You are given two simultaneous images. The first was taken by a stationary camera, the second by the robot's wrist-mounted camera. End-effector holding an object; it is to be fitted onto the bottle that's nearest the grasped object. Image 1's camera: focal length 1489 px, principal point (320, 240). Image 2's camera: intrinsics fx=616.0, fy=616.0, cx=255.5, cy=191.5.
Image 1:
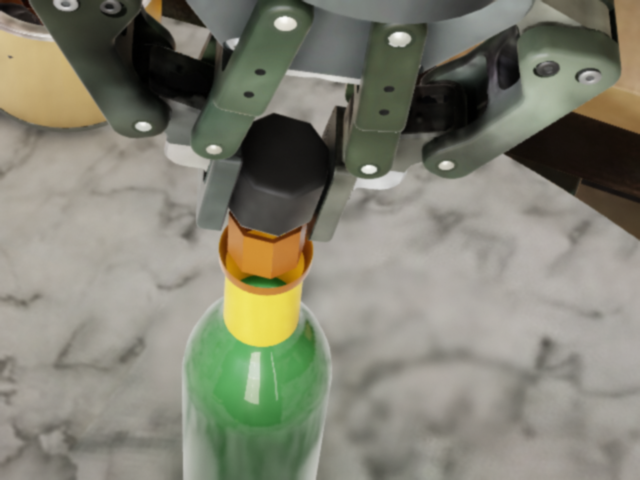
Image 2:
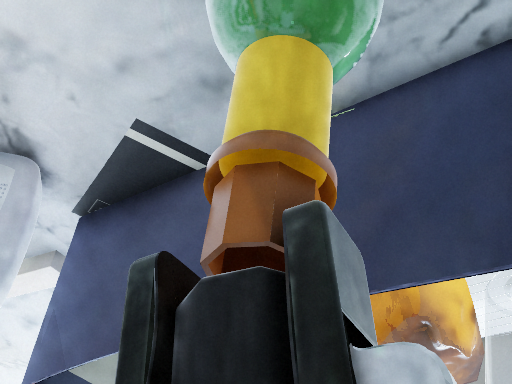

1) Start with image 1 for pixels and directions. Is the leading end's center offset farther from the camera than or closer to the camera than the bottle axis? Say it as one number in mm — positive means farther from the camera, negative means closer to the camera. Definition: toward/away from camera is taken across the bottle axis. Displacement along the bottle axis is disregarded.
+0.3

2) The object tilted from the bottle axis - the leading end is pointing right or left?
left

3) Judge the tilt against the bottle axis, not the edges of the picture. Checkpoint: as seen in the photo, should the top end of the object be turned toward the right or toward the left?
left

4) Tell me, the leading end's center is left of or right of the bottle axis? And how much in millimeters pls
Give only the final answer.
left, 0.4 mm

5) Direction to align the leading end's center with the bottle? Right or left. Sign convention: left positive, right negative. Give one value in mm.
-0.4

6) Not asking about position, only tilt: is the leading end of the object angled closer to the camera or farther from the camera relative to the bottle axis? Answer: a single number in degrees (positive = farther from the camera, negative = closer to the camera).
+3

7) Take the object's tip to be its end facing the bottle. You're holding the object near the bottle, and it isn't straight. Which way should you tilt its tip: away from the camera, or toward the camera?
toward
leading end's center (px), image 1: (268, 196)
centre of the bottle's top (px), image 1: (268, 210)
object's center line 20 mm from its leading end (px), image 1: (282, 155)
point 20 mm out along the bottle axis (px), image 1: (272, 166)
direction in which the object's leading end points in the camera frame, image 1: [-0.21, 0.50, 0.84]
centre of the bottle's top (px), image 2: (259, 273)
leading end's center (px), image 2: (253, 303)
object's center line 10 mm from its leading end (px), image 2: (255, 356)
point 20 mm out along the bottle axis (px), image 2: (246, 379)
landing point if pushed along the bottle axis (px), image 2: (257, 273)
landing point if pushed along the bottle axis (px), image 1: (267, 209)

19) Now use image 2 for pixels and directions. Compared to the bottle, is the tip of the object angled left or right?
Left.

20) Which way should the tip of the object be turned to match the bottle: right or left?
Right
